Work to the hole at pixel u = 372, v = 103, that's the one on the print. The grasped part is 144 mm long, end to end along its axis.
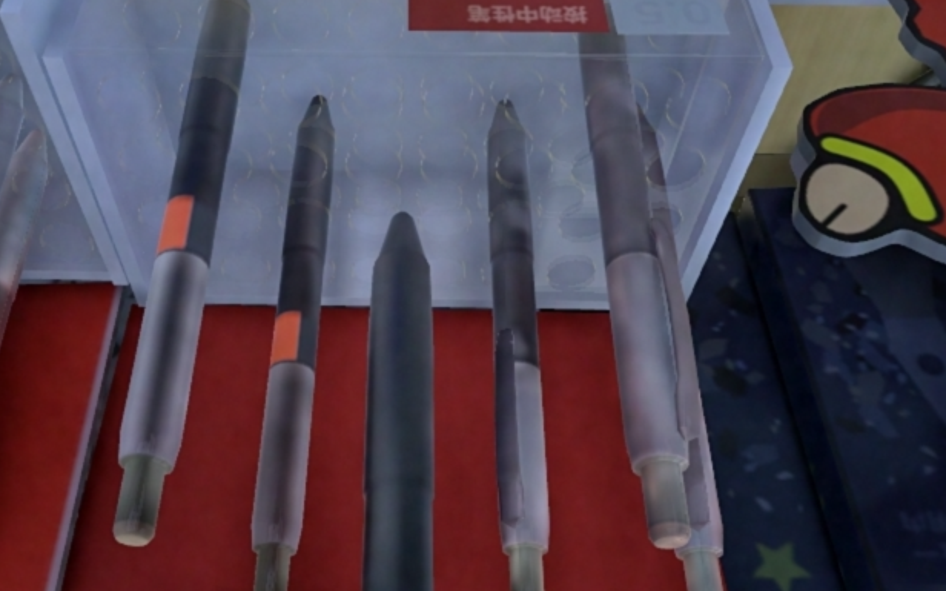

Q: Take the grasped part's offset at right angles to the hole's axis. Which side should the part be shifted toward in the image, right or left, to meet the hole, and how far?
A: Left, 7 mm
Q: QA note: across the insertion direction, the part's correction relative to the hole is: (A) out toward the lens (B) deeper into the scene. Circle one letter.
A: B
